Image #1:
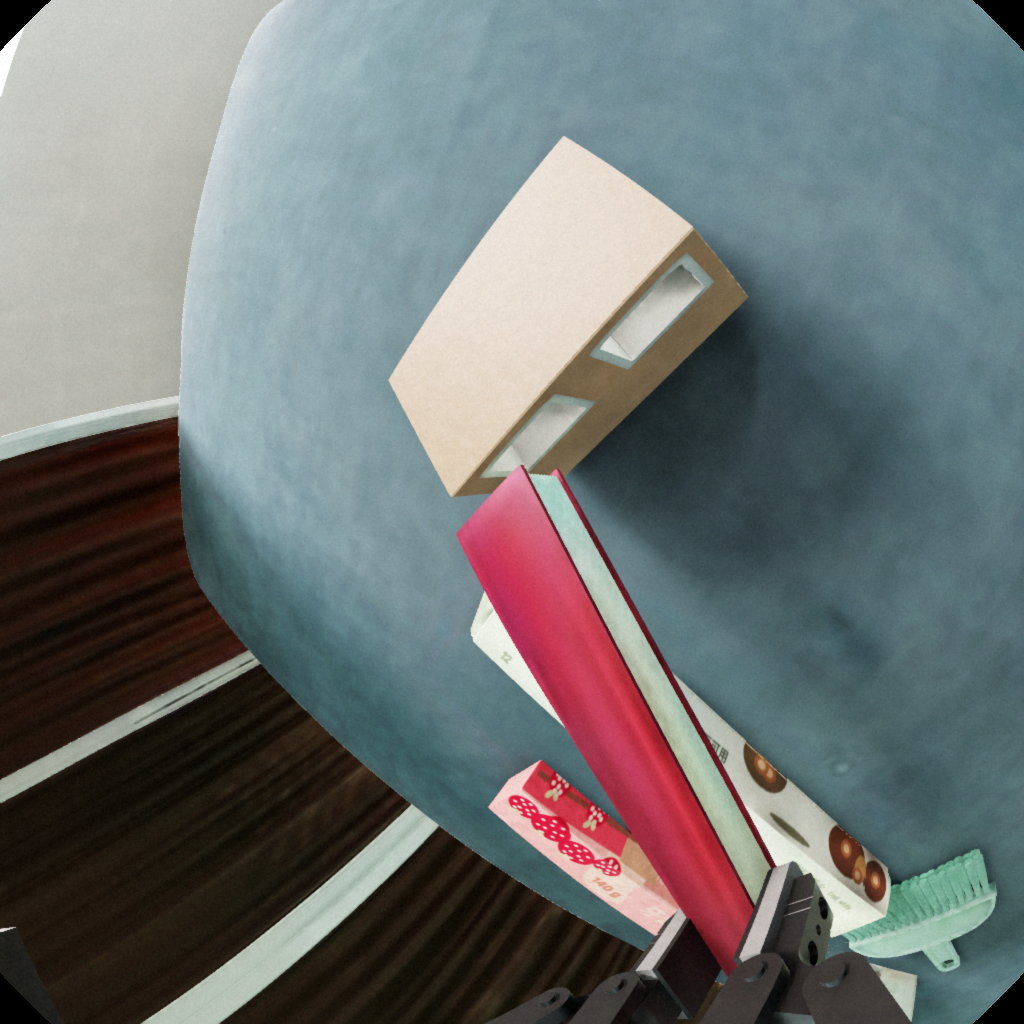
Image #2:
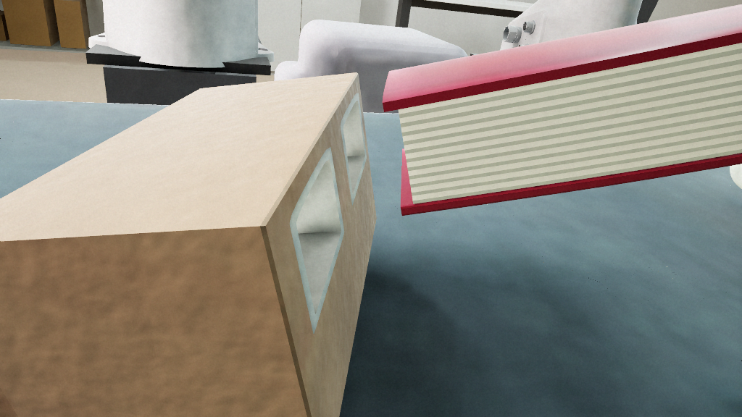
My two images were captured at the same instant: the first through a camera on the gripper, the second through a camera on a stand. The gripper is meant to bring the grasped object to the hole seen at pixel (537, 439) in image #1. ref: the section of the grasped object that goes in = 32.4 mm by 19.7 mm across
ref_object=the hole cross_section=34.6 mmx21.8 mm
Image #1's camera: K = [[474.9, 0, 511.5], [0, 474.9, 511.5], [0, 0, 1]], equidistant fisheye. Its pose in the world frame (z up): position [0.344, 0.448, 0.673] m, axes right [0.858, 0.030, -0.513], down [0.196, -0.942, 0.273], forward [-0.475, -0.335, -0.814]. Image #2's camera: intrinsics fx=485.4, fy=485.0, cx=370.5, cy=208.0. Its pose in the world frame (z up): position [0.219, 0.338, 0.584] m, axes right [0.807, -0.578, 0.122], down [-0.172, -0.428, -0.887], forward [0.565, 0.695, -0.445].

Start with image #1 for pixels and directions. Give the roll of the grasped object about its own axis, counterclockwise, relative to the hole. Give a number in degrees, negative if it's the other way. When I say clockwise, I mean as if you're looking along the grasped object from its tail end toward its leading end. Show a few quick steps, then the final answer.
Across its leading end, its midline runs from [476, 533] to [539, 465]
Matched to the hole, that would run from [478, 533] to [537, 465]
So it's rolled about 3° clockwise
Answer: -3

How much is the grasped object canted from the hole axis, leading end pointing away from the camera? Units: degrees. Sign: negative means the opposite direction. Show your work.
If it were straight, the grasped object would be seen about 70° from end-on
It's seen about 65° from end-on
Its tail end leans 70 - 65 = 5° closer to the camera, so its leading end points farther from the camera
Answer: +5

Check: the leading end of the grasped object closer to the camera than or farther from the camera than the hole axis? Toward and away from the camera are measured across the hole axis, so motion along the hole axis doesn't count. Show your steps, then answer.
Image #1: leading end at [506, 501], hole at [537, 439]
Image #2: leading end at [393, 133], hole at [322, 226]
Let g be the gap along the axis, d the offset away from image #1's camera, and s the offset to the right in image #1
s ≈ -19.0 mm
In image #1 it looks 10.3 mm out along the axis: 0.91 g + 0.42 d + 0.03 s = 10.3
In image #2 it looks -16.2 mm across the axis (down is positive): 1.0 d + 0.09 s = -16.2
Solving: g = 18.6 mm, d = -14.5 mm
Answer: closer

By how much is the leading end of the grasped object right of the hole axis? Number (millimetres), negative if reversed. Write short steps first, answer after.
Leading end at [506, 501], hole at [537, 439]
Gap along the axis ≈ 18.6 mm
Pushed straight in, it lands at [477, 454]
Its miss has a component of 58.0 px left
Scale that way ≈ 3.05 px/mm
Offset = 58.0 / 3.05 = 19.0 mm
Answer: -19.0
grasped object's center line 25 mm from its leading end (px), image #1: [547, 571]
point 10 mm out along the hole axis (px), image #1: [552, 462]
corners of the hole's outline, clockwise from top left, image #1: [549, 401], [587, 407], [527, 470], [487, 471]
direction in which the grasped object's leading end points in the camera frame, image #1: [-0.47, -0.79, 0.40]
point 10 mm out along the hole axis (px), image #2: [367, 224]
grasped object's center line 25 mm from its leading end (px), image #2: [534, 110]
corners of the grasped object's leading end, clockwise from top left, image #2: [387, 68], [402, 156], [402, 217], [381, 98]
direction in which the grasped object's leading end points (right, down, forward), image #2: [-0.98, 0.14, 0.13]
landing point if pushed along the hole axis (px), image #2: [295, 141]

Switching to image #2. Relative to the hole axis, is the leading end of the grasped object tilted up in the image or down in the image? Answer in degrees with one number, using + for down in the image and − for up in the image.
+5

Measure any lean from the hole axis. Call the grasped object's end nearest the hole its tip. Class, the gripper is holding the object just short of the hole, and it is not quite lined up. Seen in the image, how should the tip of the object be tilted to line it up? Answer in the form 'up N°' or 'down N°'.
up 5°

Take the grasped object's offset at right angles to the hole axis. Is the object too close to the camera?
Yes.

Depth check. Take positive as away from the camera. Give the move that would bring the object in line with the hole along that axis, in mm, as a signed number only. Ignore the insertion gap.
+16.2
